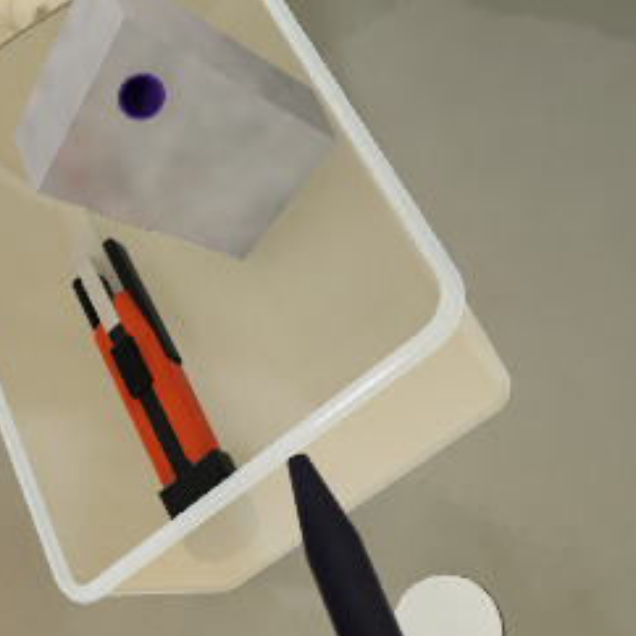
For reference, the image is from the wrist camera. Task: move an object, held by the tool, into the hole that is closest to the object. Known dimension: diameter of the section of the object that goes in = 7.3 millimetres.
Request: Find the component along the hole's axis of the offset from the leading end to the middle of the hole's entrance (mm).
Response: 90.3

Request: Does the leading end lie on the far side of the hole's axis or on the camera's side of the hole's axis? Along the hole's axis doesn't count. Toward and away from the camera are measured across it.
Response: camera's side

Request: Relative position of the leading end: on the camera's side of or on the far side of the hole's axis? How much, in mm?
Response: 2.3 mm to the camera's side

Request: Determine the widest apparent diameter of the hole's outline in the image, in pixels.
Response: 42

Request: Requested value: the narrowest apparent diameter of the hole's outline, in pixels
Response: 39

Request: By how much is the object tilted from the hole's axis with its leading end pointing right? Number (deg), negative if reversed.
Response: 1

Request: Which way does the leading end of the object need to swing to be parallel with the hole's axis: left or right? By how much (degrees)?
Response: 1 deg left

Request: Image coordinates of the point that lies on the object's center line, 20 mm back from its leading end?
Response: [336, 554]

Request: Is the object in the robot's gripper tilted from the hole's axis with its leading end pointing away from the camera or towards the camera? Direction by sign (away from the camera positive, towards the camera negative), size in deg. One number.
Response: 5

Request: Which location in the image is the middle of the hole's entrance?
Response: [141, 97]

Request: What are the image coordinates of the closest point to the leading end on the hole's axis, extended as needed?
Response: [296, 460]

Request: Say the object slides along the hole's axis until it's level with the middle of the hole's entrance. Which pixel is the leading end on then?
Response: [138, 87]

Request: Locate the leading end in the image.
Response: [295, 455]

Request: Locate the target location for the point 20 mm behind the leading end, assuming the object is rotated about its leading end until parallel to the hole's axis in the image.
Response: [338, 556]
